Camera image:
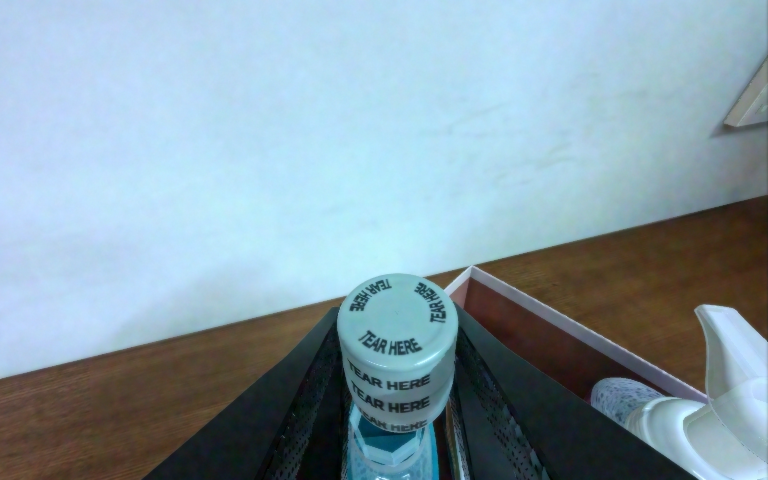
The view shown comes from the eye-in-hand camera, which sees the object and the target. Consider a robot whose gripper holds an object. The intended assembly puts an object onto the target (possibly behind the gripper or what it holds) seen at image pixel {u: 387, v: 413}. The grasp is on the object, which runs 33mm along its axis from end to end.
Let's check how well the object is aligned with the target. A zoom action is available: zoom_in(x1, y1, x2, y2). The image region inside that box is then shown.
zoom_in(270, 220, 530, 480)
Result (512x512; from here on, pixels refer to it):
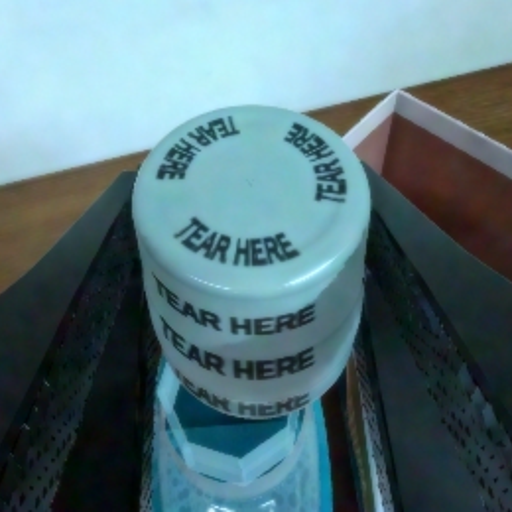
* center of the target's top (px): (231, 380)
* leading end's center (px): (255, 312)
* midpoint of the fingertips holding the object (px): (246, 187)
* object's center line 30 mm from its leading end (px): (250, 193)
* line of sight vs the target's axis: 19°
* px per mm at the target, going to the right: 5.6
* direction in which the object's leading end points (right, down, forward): [0.06, 0.81, 0.59]
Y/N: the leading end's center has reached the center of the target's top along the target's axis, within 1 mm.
no
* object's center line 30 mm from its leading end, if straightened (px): (251, 207)
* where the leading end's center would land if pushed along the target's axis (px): (257, 358)
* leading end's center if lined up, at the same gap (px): (226, 336)
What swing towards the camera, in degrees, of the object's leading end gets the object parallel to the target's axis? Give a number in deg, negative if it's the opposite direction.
-4
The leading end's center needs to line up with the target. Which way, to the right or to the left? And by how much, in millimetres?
left, 5.0 mm
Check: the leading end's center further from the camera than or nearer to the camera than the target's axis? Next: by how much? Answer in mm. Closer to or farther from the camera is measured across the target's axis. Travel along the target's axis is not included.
further, 3.3 mm
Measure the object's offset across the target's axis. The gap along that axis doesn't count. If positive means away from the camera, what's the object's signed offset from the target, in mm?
+3.3 mm
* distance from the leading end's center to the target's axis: 6.0 mm
